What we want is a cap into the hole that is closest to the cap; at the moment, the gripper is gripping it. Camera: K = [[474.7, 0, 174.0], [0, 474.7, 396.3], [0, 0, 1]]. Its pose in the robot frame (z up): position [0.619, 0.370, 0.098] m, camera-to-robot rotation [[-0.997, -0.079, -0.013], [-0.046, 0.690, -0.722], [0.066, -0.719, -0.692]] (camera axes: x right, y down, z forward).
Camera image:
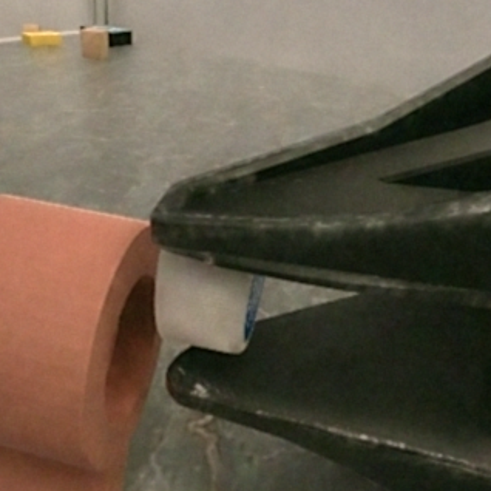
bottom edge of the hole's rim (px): [119, 425]
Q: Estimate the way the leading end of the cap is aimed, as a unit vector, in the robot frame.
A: [0.96, -0.27, -0.04]
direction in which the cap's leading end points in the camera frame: [-0.95, -0.24, 0.21]
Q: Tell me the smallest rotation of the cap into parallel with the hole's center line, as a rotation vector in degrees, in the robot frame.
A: [-1, -2, 2]
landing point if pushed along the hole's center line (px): [152, 257]
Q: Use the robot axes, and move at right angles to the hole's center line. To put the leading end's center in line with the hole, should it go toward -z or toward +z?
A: -z
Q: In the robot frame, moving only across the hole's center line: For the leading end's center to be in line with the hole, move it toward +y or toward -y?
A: +y
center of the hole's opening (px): [134, 351]
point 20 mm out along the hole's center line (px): [228, 374]
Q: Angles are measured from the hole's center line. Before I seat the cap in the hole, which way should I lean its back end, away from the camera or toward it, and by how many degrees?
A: Away from the camera, by 3 degrees.
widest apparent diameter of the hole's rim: 156 px
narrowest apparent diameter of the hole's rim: 41 px
